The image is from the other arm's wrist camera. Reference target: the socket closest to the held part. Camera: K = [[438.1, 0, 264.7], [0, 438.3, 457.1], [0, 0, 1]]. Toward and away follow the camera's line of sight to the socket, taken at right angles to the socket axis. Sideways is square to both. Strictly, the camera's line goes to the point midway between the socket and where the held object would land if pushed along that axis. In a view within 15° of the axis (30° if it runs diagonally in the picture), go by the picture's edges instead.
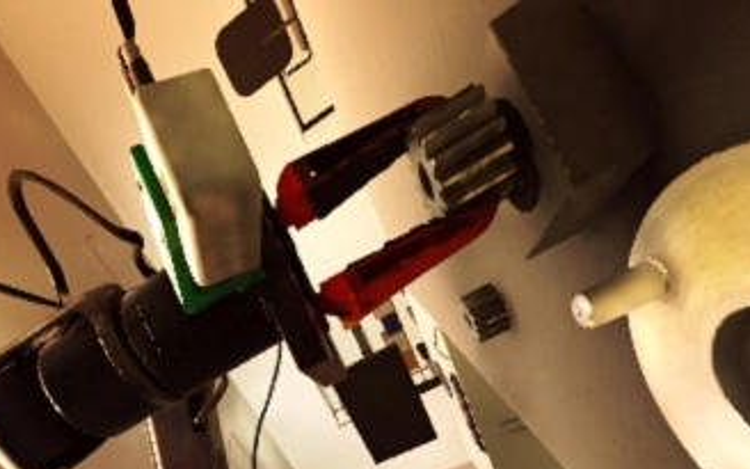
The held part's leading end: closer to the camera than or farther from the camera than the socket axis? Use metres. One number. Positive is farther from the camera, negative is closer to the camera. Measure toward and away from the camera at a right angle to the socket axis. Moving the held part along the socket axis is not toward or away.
-0.0087

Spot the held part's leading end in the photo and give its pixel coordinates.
(490, 143)

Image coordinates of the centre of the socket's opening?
(511, 158)

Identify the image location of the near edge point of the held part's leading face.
(510, 128)

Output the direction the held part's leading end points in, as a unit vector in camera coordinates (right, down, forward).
[0.86, -0.40, -0.31]

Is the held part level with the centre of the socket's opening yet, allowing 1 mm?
no

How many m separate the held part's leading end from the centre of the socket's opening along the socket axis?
0.0083 m

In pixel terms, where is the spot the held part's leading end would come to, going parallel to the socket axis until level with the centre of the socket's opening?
(512, 129)

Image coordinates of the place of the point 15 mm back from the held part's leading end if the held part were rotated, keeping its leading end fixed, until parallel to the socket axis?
(451, 166)
